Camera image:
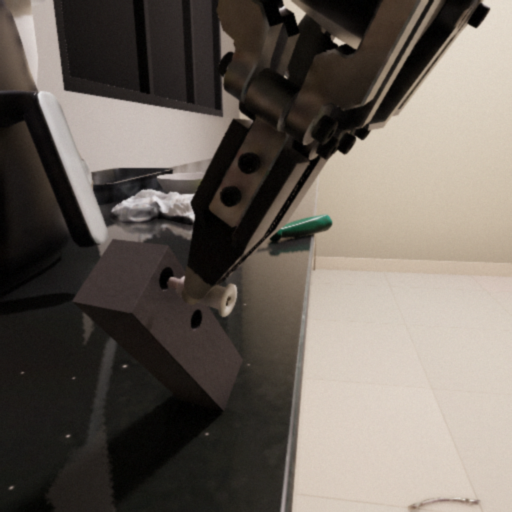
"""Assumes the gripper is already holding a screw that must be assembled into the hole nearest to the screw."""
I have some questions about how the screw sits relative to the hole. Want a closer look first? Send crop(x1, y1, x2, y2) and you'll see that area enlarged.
crop(130, 200, 270, 340)
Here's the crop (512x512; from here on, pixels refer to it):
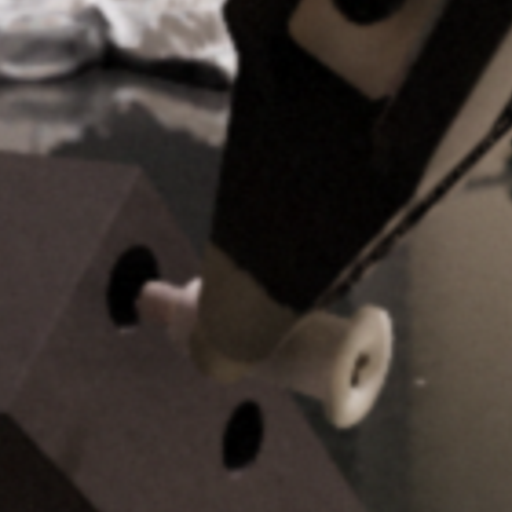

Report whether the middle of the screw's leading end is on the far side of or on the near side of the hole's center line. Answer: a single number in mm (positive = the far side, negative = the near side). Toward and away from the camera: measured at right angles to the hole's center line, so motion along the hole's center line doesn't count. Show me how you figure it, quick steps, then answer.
Leading end at (144, 298), hole at (133, 288)
Gap along the axis ≈ 2.7 mm
Pushed straight in, it lands at (120, 294)
Its miss has a component of 12.1 px to the near side
Scale that way ≈ 6.16 px/mm
Offset = 12.1 / 6.16 = 2.0 mm
Answer: -2.0

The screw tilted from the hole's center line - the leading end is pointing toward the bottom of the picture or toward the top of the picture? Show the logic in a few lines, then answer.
Leading end at (144, 298)
20 mm back along its center line: (331, 358)
If it were straight, that would be at (331, 327)
The difference has a component of 30.9 px toward the bottom of the picture
At about 11.29 px/mm, that's 30.9 / 11.29 = 2.7 mm
Its rear end leans asin(2.7 / 20) = 8° that way, so its leading end points toward the top of the picture
Answer: Up

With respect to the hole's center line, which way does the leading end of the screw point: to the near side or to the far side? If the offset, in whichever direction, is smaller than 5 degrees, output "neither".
neither
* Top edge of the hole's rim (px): (141, 244)
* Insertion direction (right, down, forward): [-0.91, -0.11, 0.40]
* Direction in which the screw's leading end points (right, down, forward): [-0.90, -0.25, 0.35]
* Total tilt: 9 degrees
